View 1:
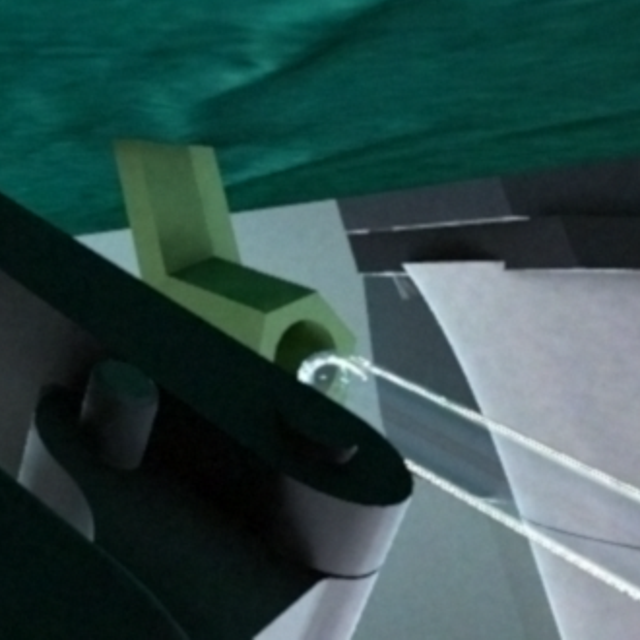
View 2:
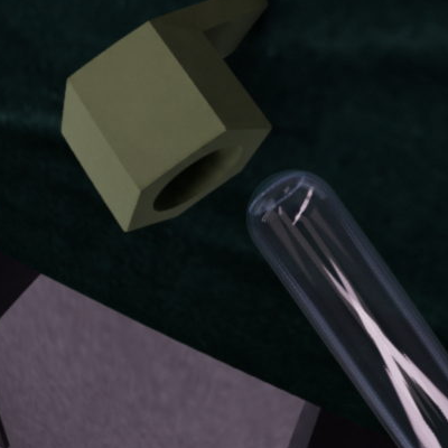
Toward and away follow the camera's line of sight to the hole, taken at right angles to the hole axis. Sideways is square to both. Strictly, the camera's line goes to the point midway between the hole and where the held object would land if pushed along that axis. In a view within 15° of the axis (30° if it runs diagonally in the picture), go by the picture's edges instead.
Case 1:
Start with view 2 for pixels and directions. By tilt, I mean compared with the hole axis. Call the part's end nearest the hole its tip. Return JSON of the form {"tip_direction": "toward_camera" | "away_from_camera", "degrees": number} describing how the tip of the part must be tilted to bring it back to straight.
{"tip_direction": "toward_camera", "degrees": 5}
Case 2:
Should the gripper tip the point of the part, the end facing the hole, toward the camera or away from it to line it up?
Toward the camera
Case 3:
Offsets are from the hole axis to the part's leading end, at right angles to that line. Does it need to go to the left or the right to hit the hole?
left
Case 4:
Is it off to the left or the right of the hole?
right
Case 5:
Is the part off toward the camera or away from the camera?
toward the camera
